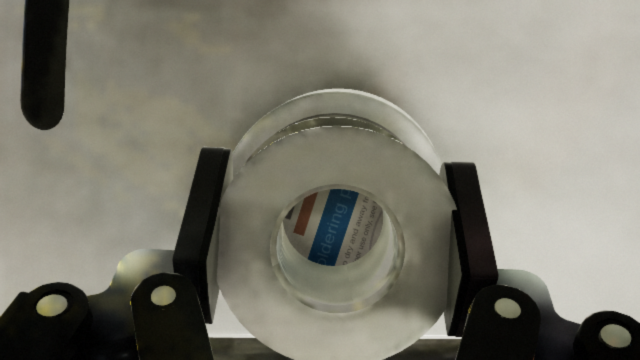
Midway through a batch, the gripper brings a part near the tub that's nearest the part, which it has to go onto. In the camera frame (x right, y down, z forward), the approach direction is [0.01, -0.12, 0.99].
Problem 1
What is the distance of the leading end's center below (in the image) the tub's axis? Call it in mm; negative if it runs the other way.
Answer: 0
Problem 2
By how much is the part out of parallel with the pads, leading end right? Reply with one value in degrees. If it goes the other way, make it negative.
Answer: -0.4
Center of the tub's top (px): [333, 213]
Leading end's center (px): [332, 217]
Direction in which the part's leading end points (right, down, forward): [0.00, -0.10, 0.99]
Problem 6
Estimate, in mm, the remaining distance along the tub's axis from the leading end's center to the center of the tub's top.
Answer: Can't tell exactly from nearly end-on: about 0 to 20 mm. A look from the side would settle it.
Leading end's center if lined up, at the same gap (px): [333, 218]
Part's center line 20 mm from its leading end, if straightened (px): [333, 233]
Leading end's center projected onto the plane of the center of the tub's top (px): [332, 212]
